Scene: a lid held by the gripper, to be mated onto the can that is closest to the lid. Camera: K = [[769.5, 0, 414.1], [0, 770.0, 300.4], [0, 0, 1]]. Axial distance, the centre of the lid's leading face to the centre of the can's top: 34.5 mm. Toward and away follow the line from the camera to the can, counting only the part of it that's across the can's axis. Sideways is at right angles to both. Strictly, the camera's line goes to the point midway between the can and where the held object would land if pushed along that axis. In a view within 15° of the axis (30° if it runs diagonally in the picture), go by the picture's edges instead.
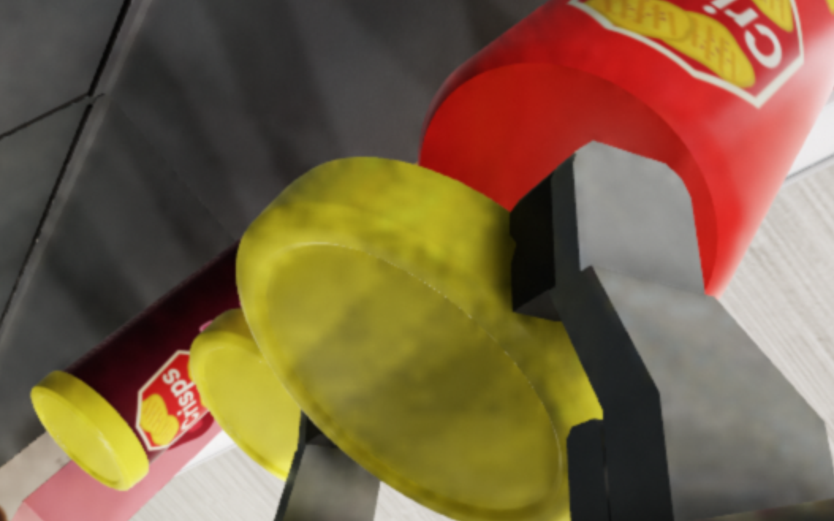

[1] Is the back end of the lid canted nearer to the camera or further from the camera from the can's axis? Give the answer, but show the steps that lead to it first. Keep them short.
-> If it were straight, the lid would be seen about 53° from end-on
It's seen about 57° from end-on
Its back end leans 57 - 53 = 4° further from the camera, so its leading end points nearer to the camera
Answer: Further
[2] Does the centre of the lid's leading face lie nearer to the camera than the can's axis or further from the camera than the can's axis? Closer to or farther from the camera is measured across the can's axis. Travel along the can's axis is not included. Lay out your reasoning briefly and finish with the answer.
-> Leading end at (439, 340), can at (553, 218)
Gap along the axis ≈ 34.5 mm
Pushed straight on, it lands at (531, 237)
Its miss has a component of 28.4 px further from the camera
Scale that way ≈ 3.9 px/mm
Offset = 28.4 / 3.9 = 7.3 mm
Answer: Further
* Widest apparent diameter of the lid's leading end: 432 px
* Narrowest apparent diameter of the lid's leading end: 239 px
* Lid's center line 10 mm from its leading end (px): (406, 379)
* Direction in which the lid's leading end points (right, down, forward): [0.56, -0.61, 0.55]
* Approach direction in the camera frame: [0.55, -0.56, 0.62]
